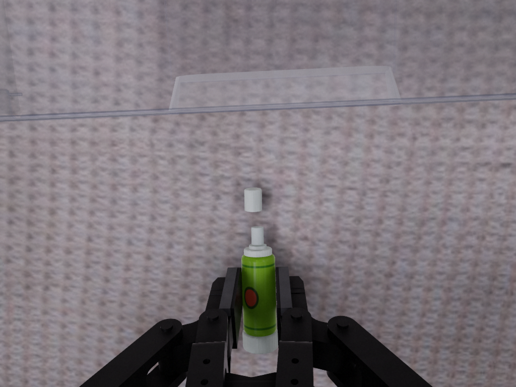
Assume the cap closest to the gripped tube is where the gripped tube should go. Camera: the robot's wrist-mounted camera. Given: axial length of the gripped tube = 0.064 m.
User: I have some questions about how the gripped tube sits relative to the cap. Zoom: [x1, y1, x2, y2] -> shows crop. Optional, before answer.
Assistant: [170, 180, 280, 290]
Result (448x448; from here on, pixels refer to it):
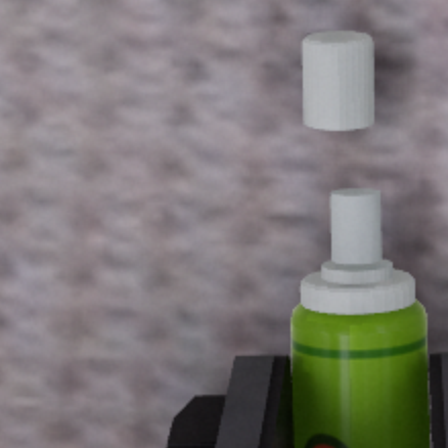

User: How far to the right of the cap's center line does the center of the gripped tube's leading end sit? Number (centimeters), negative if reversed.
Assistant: +0.19

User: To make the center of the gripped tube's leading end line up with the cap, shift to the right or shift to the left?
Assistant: Left

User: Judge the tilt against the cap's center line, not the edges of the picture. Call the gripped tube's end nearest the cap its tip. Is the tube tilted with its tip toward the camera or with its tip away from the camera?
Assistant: It's tilted 7° with its tip away from the camera.

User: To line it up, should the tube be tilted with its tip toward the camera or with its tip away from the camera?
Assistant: Tilt it 7° with its tip toward the camera.

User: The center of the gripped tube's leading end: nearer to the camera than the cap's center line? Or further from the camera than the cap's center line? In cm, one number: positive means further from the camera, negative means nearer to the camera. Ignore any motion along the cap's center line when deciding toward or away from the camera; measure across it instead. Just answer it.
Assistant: -0.48

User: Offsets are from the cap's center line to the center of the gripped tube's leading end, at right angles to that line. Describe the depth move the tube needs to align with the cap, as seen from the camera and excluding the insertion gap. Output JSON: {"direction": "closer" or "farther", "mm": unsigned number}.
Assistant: {"direction": "farther", "mm": 4.8}
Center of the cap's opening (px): (339, 121)
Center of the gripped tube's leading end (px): (355, 191)
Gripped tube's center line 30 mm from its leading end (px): (361, 421)
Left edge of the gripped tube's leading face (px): (330, 192)
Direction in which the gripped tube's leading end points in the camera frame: [-0.03, -1.00, -0.07]
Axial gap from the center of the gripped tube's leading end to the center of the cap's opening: 0.81 cm
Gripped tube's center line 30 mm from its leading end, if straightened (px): (359, 412)
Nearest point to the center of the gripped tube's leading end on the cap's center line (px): (340, 182)
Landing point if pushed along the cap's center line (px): (354, 130)
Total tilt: 7 degrees
